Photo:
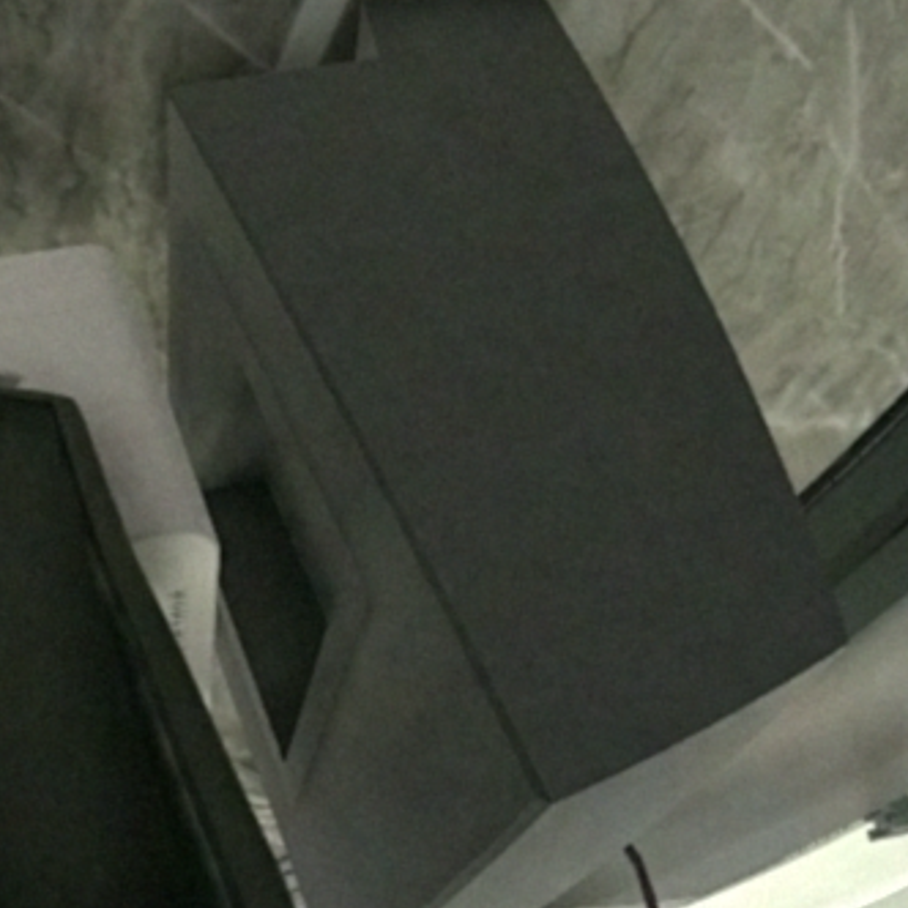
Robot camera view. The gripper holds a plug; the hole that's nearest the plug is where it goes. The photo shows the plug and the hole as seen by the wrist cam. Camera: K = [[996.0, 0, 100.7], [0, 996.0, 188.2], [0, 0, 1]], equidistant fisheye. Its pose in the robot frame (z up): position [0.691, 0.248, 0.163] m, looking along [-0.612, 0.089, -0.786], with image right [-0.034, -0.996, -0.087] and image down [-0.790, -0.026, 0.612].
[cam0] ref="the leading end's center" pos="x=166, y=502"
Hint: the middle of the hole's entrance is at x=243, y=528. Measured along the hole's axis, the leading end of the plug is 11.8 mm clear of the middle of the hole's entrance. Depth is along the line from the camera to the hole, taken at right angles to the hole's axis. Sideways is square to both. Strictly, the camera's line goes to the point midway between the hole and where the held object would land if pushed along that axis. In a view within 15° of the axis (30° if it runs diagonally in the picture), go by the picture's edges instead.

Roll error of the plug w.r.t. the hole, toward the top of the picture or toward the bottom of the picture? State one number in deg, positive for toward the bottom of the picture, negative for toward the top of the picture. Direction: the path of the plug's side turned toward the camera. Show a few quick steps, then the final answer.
Across its leading end, its midline runs from x=127, y=378 to x=215, y=660
Matched to the hole, that would run from x=127, y=368 to x=214, y=668
So it's rolled about 5° toward the top of the picture
=> -5

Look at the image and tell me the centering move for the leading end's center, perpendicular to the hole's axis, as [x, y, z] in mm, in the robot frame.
[-7.7, -1.0, 3.0]

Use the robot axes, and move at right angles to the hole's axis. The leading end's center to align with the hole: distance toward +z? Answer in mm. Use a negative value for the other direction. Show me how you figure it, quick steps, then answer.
Move toward the bottom of the picture ≈ 6.7 mm, along [-0.53, -0.26, 0.81]
Move away from the viewer ≈ 4.9 mm, along [-0.85, 0.16, -0.50]
z: 6.7 × 0.81 + 4.9 × -0.5 = 3.0 mm
=> 3.0

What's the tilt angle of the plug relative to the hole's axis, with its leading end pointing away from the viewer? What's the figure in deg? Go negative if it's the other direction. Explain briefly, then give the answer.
If it were straight, the plug would be seen about 81° from end-on
It's seen about 82° from end-on
Its rear end leans 82 - 81 = 1° away from the viewer, so its leading end points toward the viewer
=> -1

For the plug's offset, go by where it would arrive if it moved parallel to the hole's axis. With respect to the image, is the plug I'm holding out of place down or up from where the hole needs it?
up

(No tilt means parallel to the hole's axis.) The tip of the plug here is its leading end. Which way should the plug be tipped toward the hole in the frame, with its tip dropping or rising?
rising

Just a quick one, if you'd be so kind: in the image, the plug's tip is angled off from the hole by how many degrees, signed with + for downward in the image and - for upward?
+2°

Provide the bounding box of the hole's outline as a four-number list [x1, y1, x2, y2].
[186, 262, 340, 765]

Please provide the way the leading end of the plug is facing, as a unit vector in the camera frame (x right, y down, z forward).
[0.98, -0.14, 0.12]

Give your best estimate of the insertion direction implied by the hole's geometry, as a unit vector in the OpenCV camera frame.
[0.97, -0.16, 0.16]

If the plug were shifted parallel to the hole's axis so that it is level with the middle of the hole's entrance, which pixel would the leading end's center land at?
x=240, y=485

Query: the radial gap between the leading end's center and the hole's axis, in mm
8.3 mm
